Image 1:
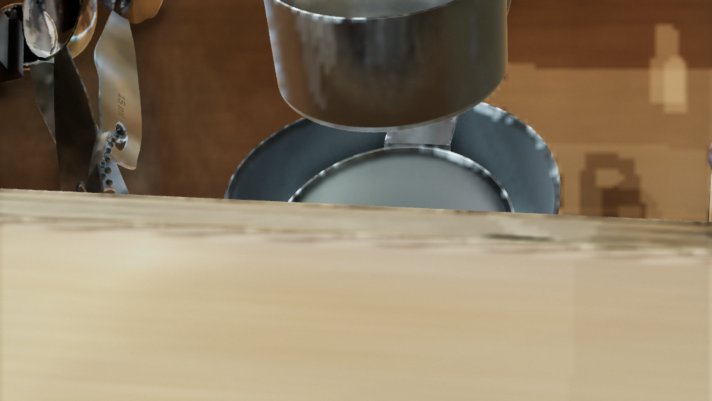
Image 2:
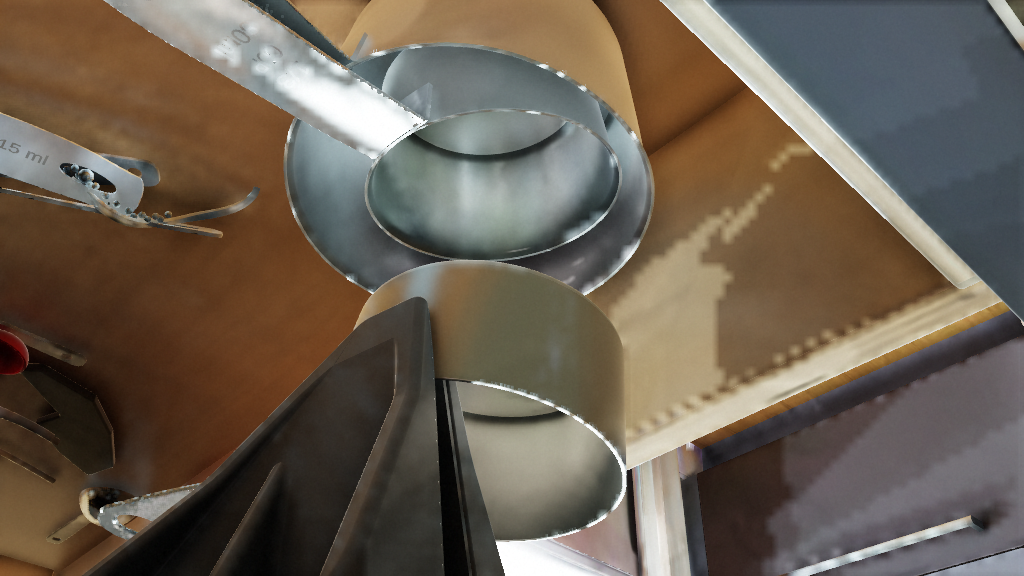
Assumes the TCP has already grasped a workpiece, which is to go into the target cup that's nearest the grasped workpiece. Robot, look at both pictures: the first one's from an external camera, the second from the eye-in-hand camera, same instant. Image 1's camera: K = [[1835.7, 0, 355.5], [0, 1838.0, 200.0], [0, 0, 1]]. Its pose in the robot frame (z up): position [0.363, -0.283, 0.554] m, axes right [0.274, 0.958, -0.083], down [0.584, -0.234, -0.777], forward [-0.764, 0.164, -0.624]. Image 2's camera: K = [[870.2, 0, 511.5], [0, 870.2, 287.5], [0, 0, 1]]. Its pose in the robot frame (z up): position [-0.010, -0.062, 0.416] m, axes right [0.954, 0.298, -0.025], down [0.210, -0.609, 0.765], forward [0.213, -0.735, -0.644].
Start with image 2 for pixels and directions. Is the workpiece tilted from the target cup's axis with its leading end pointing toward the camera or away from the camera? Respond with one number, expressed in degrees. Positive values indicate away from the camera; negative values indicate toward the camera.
2
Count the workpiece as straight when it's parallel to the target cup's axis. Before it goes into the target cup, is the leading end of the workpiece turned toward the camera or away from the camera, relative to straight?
away
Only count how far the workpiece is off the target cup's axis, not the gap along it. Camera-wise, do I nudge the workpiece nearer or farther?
nearer
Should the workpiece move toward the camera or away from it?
toward
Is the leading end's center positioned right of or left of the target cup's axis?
right
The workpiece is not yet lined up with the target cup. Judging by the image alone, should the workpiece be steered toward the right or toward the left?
Toward the left
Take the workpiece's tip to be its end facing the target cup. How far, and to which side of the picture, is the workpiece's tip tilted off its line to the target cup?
5° to the right
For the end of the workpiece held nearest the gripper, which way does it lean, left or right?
left
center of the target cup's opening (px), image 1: [396, 196]
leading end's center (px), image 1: [391, 77]
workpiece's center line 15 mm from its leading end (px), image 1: [386, 19]
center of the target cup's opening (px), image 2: [471, 199]
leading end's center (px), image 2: [489, 345]
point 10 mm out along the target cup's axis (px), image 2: [468, 230]
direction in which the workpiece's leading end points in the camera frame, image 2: [0.10, -0.73, 0.68]
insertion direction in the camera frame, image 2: [0.02, -0.77, 0.64]
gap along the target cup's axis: 40.0 mm
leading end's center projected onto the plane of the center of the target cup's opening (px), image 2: [496, 206]
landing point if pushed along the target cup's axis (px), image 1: [402, 211]
